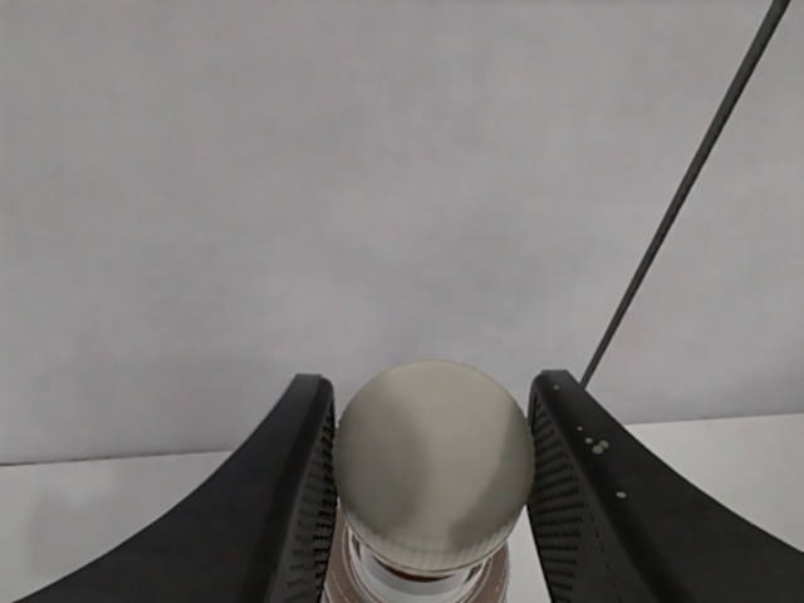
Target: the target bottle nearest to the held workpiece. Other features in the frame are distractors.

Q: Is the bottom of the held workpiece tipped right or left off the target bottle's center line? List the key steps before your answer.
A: Bottom at (430, 478)
10 mm back along its center line: (432, 459)
If it were straight, that would be at (435, 457)
The difference has a component of 1.9 px left
At about 6.33 px/mm, that's 1.9 / 6.33 = 0.3 mm
Its tail end leans asin(0.3 / 10) = 2° that way, so its bottom points right
So: right
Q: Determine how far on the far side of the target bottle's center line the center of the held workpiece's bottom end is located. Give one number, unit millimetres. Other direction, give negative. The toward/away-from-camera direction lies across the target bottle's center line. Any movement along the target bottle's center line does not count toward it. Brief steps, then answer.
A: Bottom at (430, 478), target bottle at (422, 517)
Gap along the axis ≈ 3.3 mm
Pushed straight on, it lands at (429, 485)
Its miss has a component of 32.8 px away from the camera
Scale that way ≈ 5.71 px/mm
Offset = 32.8 / 5.71 = 5.7 mm
So: 5.7
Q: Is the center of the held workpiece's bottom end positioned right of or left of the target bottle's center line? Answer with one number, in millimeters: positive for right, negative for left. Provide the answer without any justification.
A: 0.2
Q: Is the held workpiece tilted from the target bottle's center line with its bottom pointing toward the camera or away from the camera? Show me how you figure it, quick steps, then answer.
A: Bottom at (430, 478)
10 mm back along its center line: (432, 459)
If it were straight, that would be at (435, 457)
The difference has a component of 2.5 px toward the camera
At about 5.98 px/mm, that's 2.5 / 5.98 = 0.4 mm
Its tail end leans asin(0.4 / 10) = 2° that way, so its bottom points away from the camera
So: away
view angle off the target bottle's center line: 17°
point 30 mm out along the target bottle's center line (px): (435, 450)
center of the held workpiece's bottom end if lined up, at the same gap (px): (423, 511)
